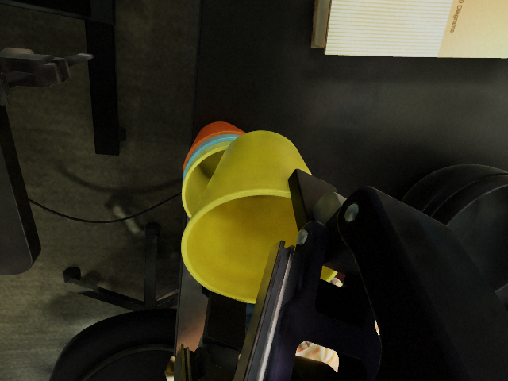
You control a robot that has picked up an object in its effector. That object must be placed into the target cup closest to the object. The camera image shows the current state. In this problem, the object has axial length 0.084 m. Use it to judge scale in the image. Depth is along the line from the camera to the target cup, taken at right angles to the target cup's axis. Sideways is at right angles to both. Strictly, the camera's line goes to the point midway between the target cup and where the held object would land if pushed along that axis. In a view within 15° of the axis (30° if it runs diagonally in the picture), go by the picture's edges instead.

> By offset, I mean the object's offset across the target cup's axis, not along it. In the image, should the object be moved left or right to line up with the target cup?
Left

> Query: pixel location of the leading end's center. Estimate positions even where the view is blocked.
[261, 165]

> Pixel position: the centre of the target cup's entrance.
[234, 194]

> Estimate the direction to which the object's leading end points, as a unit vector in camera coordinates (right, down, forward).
[0.01, -0.59, 0.81]

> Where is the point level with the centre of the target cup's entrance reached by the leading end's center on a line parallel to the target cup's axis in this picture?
[258, 161]

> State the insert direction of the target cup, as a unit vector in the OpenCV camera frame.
[-0.19, -0.44, 0.88]

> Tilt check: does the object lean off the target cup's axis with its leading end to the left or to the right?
right

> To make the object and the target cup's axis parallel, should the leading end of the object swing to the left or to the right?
left

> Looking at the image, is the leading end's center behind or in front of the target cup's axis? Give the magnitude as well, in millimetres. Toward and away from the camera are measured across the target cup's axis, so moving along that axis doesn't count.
18 mm in front

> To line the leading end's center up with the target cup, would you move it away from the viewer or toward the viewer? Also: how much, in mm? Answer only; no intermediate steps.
18 mm away

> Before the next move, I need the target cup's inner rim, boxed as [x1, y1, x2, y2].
[184, 148, 281, 234]

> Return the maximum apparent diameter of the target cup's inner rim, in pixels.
97

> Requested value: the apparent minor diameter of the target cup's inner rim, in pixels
85

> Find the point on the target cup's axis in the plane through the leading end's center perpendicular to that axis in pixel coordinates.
[236, 200]

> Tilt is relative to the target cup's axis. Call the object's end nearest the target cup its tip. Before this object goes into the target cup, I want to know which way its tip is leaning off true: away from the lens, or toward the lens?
Toward the lens

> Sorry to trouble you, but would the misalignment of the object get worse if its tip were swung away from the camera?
No

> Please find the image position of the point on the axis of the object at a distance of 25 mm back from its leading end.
[261, 186]
